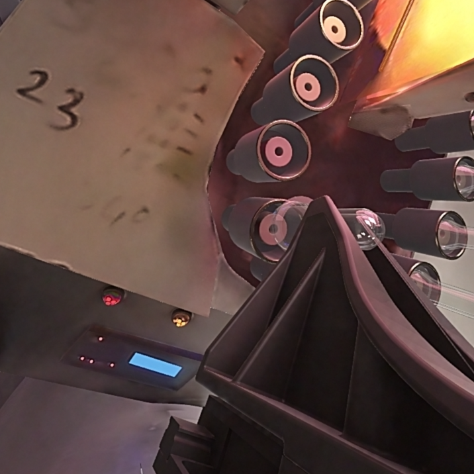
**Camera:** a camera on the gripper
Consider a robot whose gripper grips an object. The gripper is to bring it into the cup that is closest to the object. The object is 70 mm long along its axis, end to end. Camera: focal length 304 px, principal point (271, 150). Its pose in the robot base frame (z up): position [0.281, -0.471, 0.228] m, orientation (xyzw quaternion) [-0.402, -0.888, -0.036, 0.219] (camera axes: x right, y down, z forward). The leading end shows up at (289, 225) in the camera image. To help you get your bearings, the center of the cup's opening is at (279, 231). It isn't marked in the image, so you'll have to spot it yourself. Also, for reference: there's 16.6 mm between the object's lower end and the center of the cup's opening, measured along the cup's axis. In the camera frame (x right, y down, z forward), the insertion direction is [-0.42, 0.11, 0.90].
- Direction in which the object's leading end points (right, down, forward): [-0.42, 0.20, 0.89]
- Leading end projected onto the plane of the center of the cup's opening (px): (277, 222)
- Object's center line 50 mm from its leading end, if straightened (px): (346, 239)
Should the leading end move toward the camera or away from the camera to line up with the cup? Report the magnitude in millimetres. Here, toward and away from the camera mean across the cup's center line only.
Away, 3.1 mm
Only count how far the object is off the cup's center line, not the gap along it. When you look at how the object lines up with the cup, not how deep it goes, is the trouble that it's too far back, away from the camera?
No
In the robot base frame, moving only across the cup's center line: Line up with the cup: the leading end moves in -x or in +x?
+x
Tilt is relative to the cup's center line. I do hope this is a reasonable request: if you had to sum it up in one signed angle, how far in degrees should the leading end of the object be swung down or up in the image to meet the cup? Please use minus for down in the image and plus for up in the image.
+5°
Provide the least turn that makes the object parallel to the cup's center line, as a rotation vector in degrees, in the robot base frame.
[-3, 4, 0]
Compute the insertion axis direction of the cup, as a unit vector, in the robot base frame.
[0.00, 0.00, -1.00]
